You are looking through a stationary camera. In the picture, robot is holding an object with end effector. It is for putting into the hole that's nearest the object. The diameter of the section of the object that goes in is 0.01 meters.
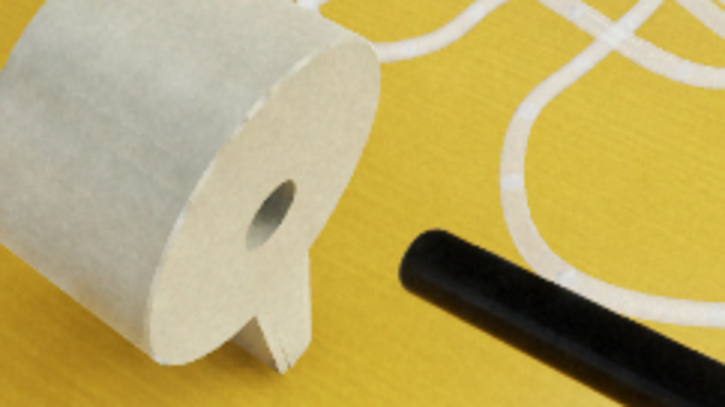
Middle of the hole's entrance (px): (270, 216)
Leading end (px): (409, 253)
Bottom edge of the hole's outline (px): (248, 250)
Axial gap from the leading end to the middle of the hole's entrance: 22.6 mm
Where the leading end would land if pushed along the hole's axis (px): (280, 175)

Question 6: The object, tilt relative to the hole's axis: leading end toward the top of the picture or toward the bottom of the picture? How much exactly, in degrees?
Down, 4 deg

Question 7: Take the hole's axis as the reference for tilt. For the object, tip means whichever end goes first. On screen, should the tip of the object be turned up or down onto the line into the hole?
up

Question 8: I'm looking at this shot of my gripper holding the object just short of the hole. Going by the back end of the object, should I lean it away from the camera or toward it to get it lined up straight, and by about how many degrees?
Away from the camera, 5°

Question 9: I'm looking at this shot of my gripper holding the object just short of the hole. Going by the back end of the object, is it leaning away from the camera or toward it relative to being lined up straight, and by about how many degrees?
Toward the camera, 5°

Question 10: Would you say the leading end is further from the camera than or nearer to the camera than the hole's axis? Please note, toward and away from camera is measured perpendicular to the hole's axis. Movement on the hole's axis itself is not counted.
Nearer

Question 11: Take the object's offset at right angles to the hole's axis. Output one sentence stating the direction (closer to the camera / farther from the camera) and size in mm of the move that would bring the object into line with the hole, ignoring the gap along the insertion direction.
Move it 6.1 mm farther from the camera.
